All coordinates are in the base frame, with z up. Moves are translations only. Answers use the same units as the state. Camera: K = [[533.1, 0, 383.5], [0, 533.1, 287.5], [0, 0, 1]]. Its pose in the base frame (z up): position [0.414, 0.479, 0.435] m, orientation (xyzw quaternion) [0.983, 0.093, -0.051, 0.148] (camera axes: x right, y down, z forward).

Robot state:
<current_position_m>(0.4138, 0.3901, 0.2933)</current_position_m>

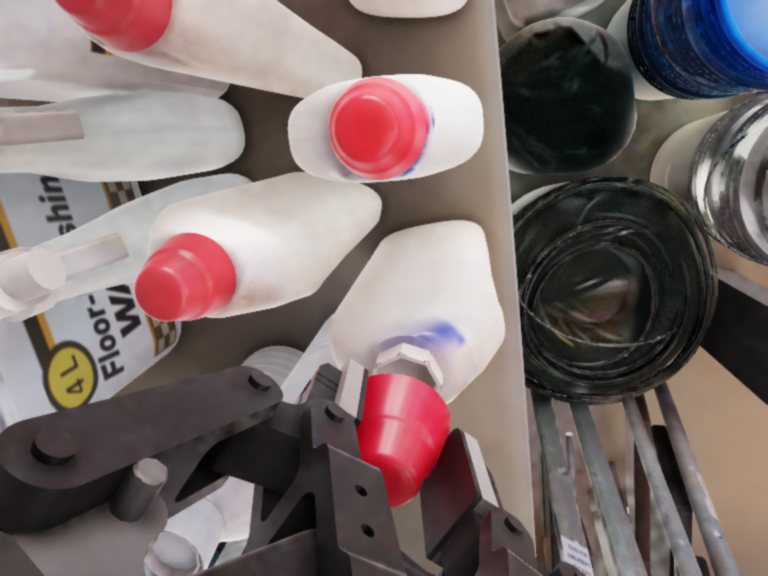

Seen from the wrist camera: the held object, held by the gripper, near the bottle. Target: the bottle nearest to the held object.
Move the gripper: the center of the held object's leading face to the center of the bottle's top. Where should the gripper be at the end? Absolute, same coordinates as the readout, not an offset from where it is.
(0.4149, 0.3826, 0.2600)
